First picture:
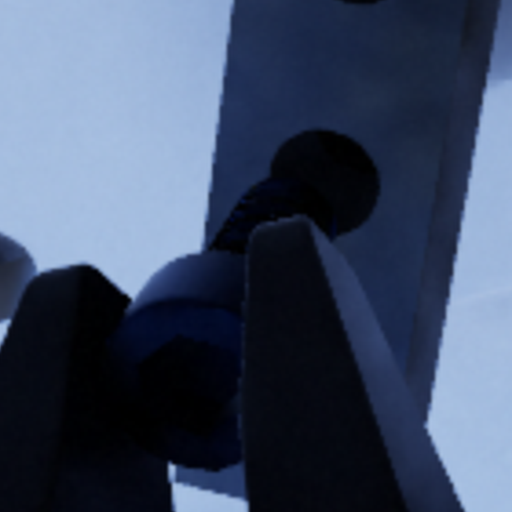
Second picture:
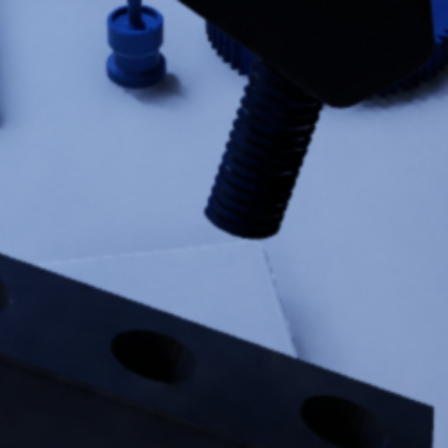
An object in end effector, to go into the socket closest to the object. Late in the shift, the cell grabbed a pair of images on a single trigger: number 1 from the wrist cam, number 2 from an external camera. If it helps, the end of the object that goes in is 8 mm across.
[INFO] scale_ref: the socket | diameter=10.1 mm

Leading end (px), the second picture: [241, 220]
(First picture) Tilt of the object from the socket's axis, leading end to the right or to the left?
Left
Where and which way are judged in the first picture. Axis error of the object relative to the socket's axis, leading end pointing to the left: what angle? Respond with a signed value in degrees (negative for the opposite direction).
3
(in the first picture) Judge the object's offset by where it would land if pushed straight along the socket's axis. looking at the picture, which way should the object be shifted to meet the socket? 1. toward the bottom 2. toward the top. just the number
1
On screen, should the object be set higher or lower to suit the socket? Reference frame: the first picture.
lower
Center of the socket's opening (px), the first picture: [323, 183]
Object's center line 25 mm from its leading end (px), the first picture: [205, 363]
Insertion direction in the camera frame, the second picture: [-0.29, 0.86, 0.41]
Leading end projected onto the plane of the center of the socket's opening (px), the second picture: [188, 373]
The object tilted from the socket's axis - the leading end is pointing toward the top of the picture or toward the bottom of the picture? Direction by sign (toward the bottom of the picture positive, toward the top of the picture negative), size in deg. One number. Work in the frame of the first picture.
-1
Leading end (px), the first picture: [286, 222]
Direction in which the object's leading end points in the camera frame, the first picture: [0.20, -0.30, 0.93]
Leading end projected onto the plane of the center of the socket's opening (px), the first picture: [342, 143]
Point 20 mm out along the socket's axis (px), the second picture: [207, 198]
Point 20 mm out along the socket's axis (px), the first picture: [263, 268]
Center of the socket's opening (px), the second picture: [155, 355]
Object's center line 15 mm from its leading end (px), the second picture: [285, 92]
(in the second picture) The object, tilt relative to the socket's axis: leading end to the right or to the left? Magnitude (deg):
0 deg
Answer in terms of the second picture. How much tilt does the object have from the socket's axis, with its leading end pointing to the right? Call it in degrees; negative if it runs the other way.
0
